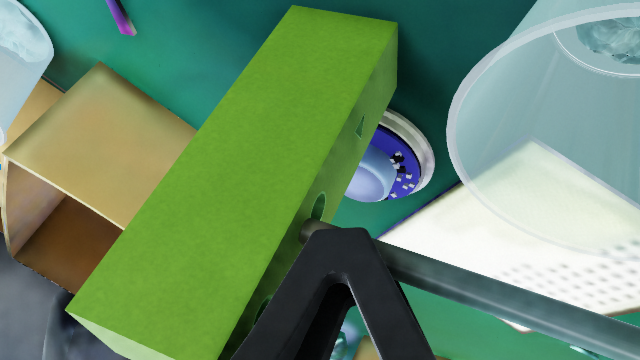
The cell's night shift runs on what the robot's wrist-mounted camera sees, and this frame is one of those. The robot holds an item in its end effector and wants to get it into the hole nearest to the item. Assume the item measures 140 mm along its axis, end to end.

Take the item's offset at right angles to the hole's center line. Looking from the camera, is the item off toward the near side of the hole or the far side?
Near side

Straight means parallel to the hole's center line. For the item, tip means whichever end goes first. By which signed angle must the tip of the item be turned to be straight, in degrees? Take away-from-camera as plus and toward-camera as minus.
-6°

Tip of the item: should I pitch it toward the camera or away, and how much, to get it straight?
Toward, 6°

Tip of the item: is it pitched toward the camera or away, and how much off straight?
Away, 6°

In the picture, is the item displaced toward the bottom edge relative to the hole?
Yes

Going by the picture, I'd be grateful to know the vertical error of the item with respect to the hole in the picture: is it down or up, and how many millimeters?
Down, 7 mm
